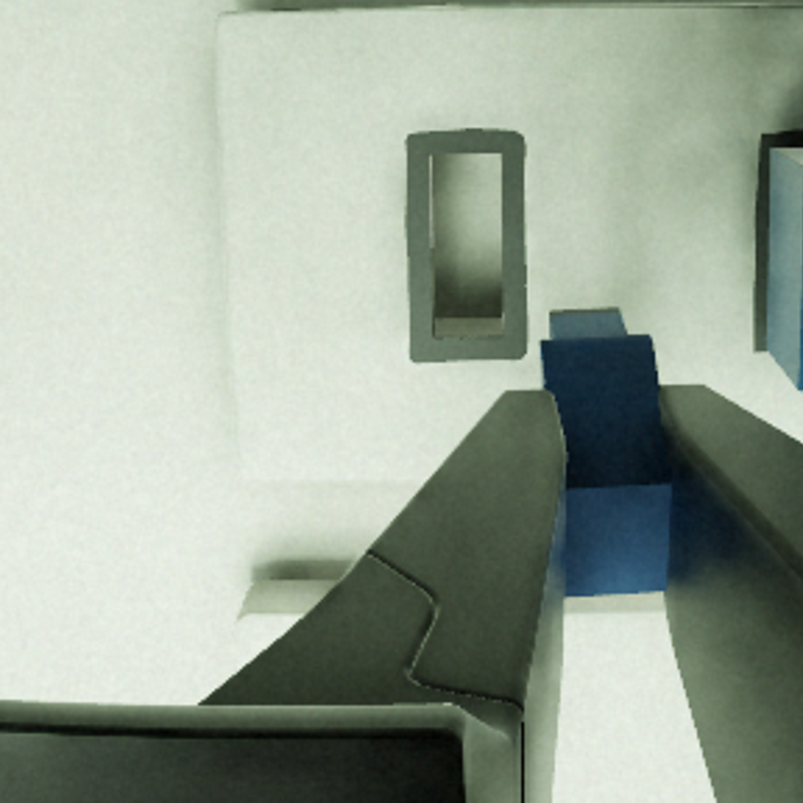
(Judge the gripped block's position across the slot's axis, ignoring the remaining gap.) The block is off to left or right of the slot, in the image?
Right
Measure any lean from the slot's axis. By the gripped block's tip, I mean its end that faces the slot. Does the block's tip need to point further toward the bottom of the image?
Yes
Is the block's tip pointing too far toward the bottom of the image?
No
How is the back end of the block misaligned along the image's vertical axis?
Tilted down
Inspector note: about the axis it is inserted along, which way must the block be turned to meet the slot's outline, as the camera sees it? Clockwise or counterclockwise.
clockwise
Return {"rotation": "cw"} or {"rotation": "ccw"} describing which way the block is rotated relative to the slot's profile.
{"rotation": "ccw"}
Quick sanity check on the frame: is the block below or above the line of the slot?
Below
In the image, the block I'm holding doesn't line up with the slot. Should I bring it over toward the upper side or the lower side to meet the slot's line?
upper
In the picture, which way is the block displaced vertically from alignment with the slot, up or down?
Down
